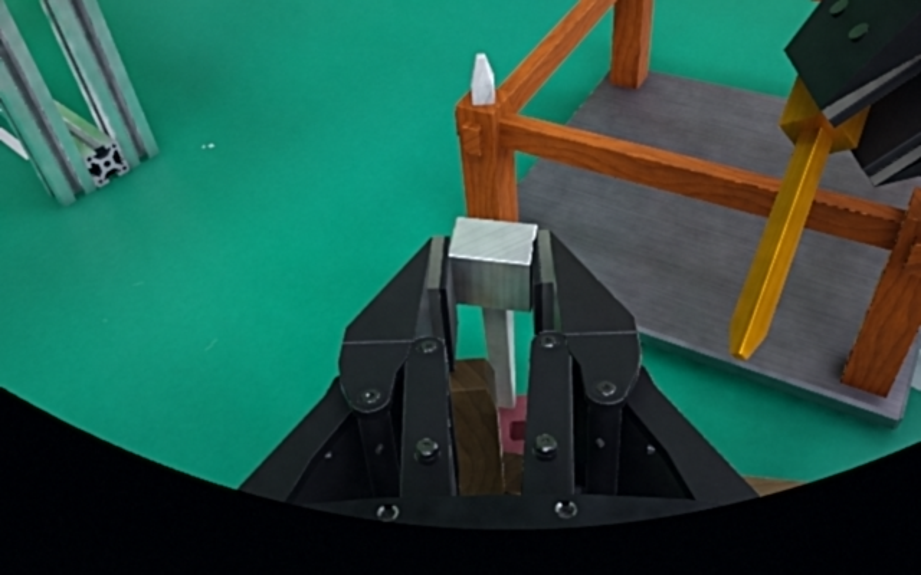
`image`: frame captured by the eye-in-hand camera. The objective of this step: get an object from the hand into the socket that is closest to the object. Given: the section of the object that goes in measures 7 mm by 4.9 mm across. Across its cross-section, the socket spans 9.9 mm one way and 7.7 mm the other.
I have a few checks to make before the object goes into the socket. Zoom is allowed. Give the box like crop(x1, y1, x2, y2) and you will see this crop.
crop(430, 330, 580, 480)
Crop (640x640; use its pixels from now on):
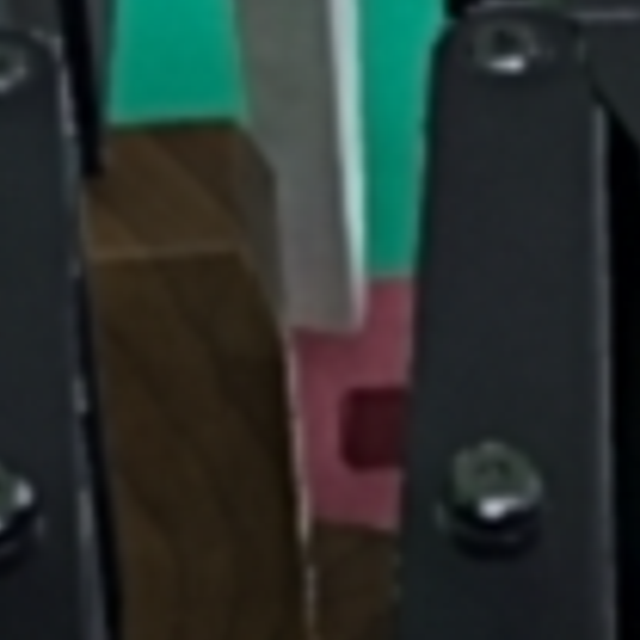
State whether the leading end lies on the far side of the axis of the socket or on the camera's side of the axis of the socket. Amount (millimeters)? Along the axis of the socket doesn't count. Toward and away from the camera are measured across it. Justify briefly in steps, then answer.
Leading end at x=317, y=315, socket at x=403, y=426
Gap along the axis ≈ 7.9 mm
Pushed straight in, it lands at x=322, y=376
Its miss has a component of 54.0 px away from the camera
Scale that way ≈ 10.79 px/mm
Offset = 54.0 / 10.79 = 5.0 mm
Answer: far side, 5.0 mm
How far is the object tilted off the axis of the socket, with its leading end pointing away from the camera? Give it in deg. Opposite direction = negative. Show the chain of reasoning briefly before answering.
Leading end at x=317, y=315
30 mm back along its center line: x=303, y=116
If it were straight, that would be at x=297, y=57
The difference has a component of 55.0 px towards the camera
At about 11.05 px/mm, that's 55.0 / 11.05 = 5.0 mm
Its top leans asin(5.0 / 30) = 10° that way, so its leading end points away from the camera
Answer: +10
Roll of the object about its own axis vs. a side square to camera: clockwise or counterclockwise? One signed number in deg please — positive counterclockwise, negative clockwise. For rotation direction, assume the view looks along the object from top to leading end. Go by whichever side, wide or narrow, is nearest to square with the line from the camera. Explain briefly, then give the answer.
Across its leading end, its midline runs from x=272, y=309 to x=363, y=321
Square to the camera, that would run from x=271, y=318 to x=363, y=312
So it's rolled about 13° clockwise
Answer: -13
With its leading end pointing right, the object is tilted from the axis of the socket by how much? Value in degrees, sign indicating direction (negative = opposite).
0
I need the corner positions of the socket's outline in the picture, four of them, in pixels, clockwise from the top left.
x=336, y=388, x=463, y=380, x=471, y=465, x=341, y=472
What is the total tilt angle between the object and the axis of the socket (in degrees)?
10 degrees
